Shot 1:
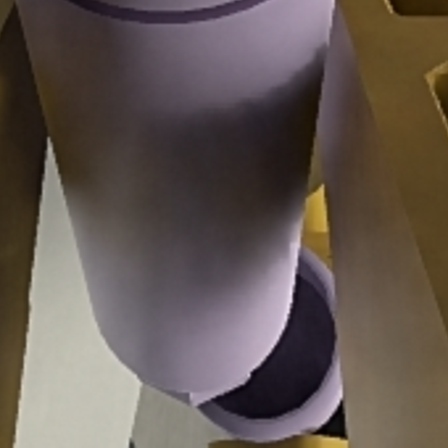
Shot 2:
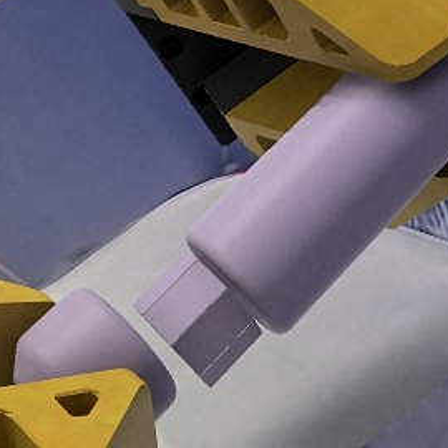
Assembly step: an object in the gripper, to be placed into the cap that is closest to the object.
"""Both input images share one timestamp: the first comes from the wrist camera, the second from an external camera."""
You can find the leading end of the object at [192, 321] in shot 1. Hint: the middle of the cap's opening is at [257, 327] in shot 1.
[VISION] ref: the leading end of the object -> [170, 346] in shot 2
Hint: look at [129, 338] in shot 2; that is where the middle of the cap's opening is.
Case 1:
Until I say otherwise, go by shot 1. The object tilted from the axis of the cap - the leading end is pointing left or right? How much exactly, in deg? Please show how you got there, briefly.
Leading end at [192, 321]
50 mm back along its center line: [183, 137]
If it were straight, that would be at [111, 206]
The difference has a component of 70.4 px right
At about 12.02 px/mm, that's 70.4 / 12.02 = 5.9 mm
Its rear end leans asin(5.9 / 50) = 7° that way, so its leading end points left
Answer: 7° left

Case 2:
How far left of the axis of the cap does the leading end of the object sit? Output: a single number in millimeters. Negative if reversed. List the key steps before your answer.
Leading end at [192, 321], cap at [257, 327]
Gap along the axis ≈ 4.3 mm
Pushed straight in, it lands at [197, 328]
Its miss has a component of 59.4 px left
Scale that way ≈ 8.49 px/mm
Offset = 59.4 / 8.49 = 7.0 mm
Answer: 7.0
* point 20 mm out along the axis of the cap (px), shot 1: [239, 292]
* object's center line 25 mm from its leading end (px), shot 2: [285, 228]
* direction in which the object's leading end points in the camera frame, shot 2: [-0.70, 0.66, -0.26]
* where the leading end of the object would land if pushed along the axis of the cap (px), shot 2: [149, 367]

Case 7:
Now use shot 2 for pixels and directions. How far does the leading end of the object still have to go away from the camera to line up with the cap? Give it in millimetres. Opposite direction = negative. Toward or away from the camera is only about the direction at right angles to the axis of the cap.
-4.8
